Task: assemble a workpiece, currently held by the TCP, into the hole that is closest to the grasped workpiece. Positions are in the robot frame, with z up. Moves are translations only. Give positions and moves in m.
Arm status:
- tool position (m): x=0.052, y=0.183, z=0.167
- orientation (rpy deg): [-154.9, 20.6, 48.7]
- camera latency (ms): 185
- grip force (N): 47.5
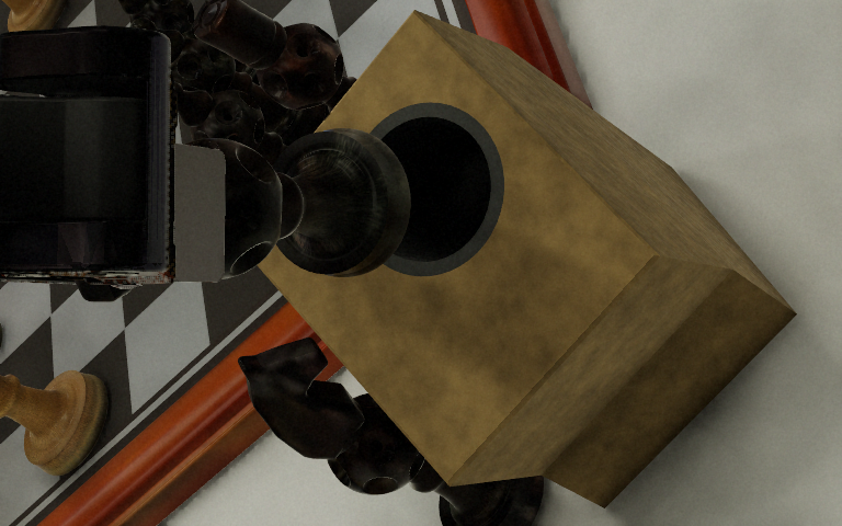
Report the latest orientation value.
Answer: [-154.9, 20.6, 48.7]
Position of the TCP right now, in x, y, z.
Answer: x=0.052, y=0.183, z=0.167
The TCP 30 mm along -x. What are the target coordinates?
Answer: x=0.022, y=0.183, z=0.167
